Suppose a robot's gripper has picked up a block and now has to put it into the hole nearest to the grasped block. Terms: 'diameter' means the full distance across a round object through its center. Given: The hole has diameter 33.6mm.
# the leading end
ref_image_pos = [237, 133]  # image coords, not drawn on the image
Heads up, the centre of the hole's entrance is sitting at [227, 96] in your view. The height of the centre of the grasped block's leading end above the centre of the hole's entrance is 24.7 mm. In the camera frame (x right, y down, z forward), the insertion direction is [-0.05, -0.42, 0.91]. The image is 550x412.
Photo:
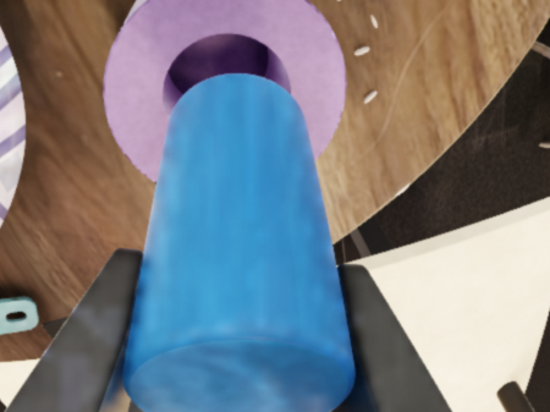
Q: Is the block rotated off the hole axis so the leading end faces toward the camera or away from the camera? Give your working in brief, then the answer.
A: If it were straight, the block would be seen about 25° from end-on
It's seen about 34° from end-on
Its back end leans 34 - 25 = 9° away from the camera, so its leading end points toward the camera
So: Toward
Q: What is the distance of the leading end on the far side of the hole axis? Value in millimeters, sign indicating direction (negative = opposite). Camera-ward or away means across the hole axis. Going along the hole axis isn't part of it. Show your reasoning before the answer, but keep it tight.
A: Leading end at [237, 133], hole at [227, 96]
Gap along the axis ≈ 24.7 mm
Pushed straight in, it lands at [226, 94]
Its miss has a component of 2.0 px toward the camera
Scale that way ≈ 3.62 px/mm
Offset = 2.0 / 3.62 = 0.6 mm
So: -0.6
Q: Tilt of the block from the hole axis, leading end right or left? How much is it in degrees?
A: Right, 7°
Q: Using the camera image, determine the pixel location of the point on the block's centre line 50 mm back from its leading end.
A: [241, 333]
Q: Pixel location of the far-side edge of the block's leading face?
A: [251, 185]
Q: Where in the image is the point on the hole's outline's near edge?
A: [211, 35]
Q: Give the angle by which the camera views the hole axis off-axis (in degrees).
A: 21°
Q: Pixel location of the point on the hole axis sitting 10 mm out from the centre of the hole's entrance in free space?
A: [231, 110]
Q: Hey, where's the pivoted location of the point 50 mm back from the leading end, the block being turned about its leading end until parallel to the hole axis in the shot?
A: [277, 292]
